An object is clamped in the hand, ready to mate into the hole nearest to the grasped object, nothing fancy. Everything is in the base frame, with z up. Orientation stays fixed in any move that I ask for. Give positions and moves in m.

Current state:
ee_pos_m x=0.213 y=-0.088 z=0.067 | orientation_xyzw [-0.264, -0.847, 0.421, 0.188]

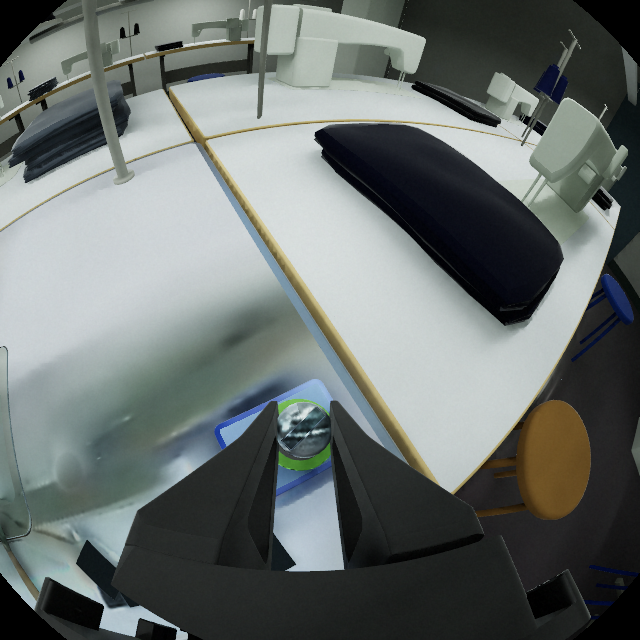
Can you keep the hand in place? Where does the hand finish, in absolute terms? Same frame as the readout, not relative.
x=0.213 y=-0.088 z=0.067
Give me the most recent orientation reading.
[-0.264, -0.847, 0.421, 0.188]
